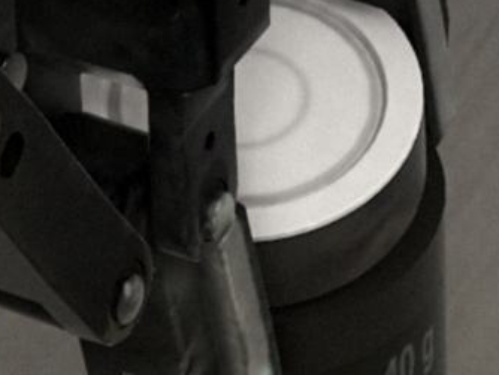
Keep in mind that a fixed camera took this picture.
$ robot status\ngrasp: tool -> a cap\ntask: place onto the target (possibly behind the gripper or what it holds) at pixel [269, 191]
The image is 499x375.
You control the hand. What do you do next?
Tilt the cap's tail end 4° to the far side, pivoting on its bottom. Shift the cap 2 mm right and 1 mm to the near side. Then push it straight on.
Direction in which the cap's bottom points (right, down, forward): [0.06, 0.65, 0.76]
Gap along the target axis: 3 mm
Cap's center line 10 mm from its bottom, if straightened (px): (245, 107)
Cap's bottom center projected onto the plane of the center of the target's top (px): (249, 186)
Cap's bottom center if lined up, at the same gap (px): (268, 172)
